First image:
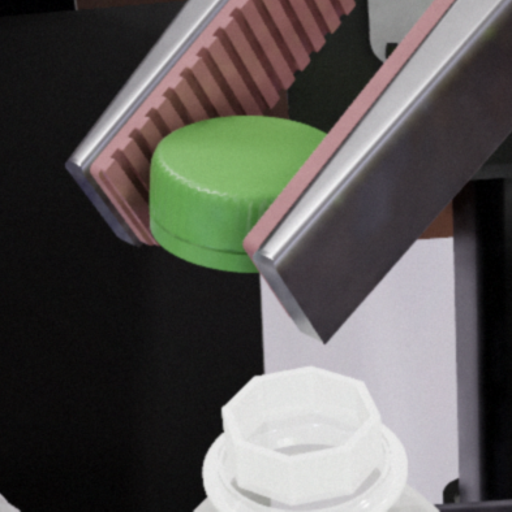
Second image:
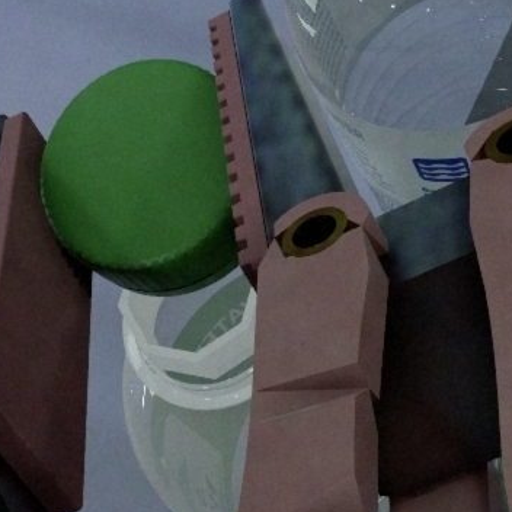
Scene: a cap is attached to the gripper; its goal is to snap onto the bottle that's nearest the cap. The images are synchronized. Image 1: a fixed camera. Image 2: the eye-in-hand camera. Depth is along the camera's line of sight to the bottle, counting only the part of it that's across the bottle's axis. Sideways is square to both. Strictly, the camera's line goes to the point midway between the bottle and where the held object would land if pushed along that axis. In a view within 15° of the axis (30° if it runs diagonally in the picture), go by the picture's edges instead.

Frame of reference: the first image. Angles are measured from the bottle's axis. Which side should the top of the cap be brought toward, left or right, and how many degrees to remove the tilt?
Left, 6°
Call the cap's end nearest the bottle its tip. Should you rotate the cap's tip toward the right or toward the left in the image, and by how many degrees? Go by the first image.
Toward the right, 6°
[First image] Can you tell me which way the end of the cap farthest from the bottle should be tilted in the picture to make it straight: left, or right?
Left
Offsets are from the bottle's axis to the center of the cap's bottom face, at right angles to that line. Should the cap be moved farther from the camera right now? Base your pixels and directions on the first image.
No
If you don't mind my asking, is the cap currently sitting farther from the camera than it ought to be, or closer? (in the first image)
farther
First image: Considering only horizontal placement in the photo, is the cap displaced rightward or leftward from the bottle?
It's displaced leftward.
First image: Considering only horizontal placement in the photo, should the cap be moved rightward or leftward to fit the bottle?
It should be moved rightward.
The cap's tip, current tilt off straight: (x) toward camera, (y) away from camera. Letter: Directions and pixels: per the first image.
x
